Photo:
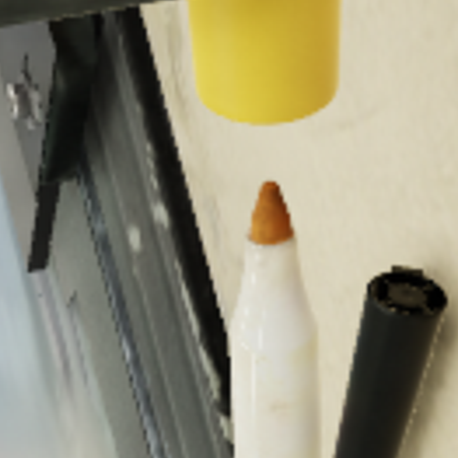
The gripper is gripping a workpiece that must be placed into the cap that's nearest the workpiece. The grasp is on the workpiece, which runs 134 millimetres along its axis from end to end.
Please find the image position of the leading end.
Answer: (270, 181)
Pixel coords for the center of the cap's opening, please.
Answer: (267, 84)
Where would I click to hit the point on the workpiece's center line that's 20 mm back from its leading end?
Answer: (277, 393)
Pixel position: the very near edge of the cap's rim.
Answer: (269, 120)
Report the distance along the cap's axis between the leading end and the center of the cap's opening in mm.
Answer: 8 mm
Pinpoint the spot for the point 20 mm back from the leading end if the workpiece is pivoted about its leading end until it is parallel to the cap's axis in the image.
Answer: (277, 371)
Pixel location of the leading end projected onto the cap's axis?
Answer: (271, 180)
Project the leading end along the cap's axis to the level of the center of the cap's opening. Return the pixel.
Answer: (266, 86)
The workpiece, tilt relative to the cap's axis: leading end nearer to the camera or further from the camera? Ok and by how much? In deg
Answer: Further, 9°
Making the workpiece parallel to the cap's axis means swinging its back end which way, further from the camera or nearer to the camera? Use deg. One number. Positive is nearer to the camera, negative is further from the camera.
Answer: -9
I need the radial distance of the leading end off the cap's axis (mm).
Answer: 0 mm
